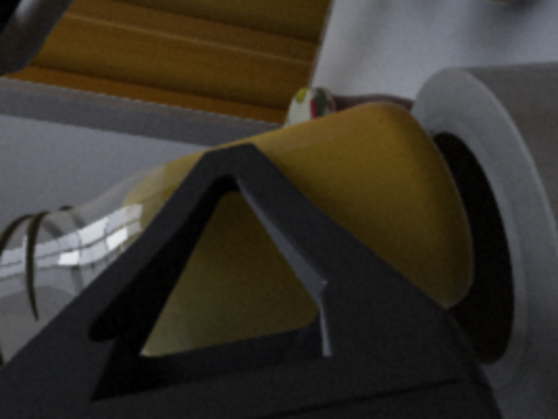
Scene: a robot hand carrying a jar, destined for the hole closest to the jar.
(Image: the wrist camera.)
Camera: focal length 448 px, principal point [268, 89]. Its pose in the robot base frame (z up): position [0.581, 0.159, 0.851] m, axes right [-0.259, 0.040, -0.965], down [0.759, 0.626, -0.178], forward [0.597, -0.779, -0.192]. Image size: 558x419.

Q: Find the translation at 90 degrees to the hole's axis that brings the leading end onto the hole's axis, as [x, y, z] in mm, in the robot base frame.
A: [6.3, 12.7, -2.0]
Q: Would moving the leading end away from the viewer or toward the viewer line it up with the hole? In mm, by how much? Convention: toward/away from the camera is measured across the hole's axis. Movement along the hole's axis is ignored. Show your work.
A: Leading end at [425, 192], hole at [454, 239]
Gap along the axis ≈ 6.0 mm
Pushed straight in, it lands at [444, 191]
Its miss has a component of 2.0 px away from the viewer
Scale that way ≈ 1.22 px/mm
Offset = 2.0 / 1.22 = 1.6 mm
Answer: toward, 1.6 mm
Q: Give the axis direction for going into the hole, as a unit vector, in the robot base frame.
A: [-0.30, 0.00, -0.95]
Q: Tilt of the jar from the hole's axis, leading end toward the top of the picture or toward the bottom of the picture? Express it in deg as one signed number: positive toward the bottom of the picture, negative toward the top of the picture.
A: -12
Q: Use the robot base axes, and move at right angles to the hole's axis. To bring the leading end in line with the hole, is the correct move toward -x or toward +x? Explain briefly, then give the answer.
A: Move toward the bottom of the picture ≈ 14.2 mm, along [0.54, 0.83, -0.17]
Move away from the viewer ≈ -1.7 mm, along [0.79, -0.56, -0.25]
x: 14.2 × 0.54 + -1.7 × 0.79 = 6.3 mm
Answer: +x
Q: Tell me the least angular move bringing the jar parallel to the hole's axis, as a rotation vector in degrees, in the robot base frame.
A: [9, -8, -3]
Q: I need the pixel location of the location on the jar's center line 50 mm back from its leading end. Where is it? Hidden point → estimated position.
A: [271, 238]
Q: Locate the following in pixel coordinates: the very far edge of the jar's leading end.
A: [401, 197]
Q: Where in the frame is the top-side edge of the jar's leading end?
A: [393, 107]
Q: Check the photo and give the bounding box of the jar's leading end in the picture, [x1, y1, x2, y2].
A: [387, 104, 478, 288]
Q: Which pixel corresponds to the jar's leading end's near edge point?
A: [460, 184]
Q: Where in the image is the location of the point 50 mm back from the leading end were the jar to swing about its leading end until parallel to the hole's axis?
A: [265, 202]
